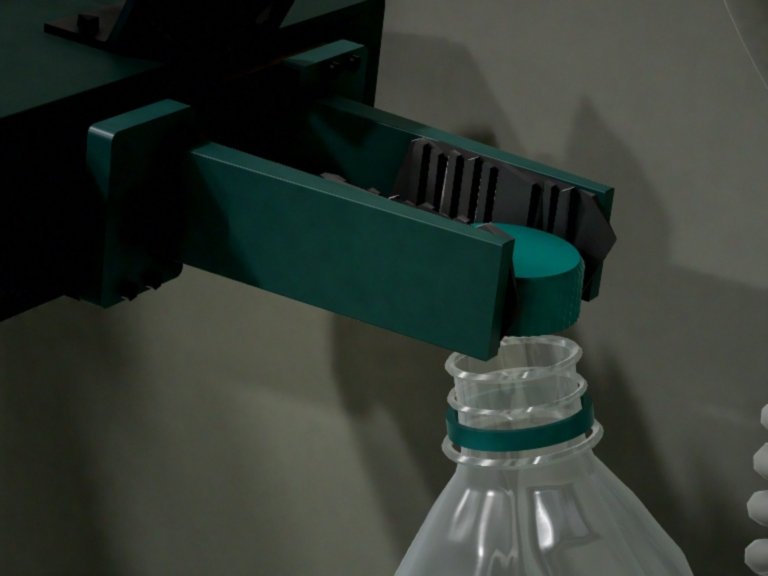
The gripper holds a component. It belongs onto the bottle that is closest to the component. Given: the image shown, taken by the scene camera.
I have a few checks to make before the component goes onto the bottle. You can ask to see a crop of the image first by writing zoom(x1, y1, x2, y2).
zoom(350, 190, 600, 440)
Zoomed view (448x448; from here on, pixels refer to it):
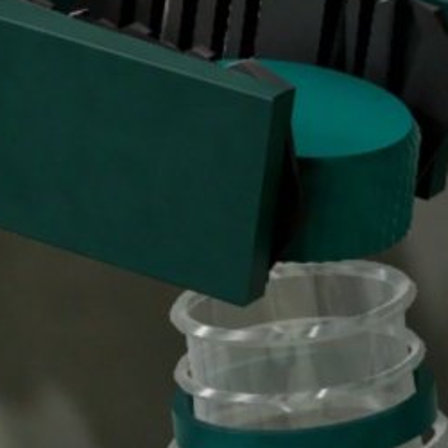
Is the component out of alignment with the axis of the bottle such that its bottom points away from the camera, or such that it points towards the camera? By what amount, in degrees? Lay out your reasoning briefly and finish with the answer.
If it were straight, the component would be seen about 74° from end-on
It's seen about 68° from end-on
Its top leans 74 - 68 = 6° towards the camera, so its bottom points away from the camera
Answer: 6° away
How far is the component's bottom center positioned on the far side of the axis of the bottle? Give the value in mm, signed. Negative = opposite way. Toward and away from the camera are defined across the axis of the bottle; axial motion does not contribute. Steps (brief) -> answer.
Bottom at (269, 206), bottle at (292, 294)
Gap along the axis ≈ 10.2 mm
Pushed straight on, it lands at (279, 292)
Its miss has a component of 3.0 px away from the camera
Scale that way ≈ 2.56 px/mm
Offset = 3.0 / 2.56 = 1.2 mm
Answer: +1.2
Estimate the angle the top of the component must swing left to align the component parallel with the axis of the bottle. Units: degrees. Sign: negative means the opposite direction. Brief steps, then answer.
Bottom at (269, 206)
10 mm back along its center line: (279, 123)
If it were straight, that would be at (259, 120)
The difference has a component of 18.9 px right
At about 8.98 px/mm, that's 18.9 / 8.98 = 2.1 mm
Its top leans asin(2.1 / 10) = 12° that way, so its bottom points left
Answer: +12
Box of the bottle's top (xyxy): [168, 257, 416, 333]
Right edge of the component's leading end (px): (411, 218)
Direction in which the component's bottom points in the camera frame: [-0.09, 0.92, 0.38]
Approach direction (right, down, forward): [0.12, 0.96, 0.26]
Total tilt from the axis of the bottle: 14°
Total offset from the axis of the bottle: 1.8 mm
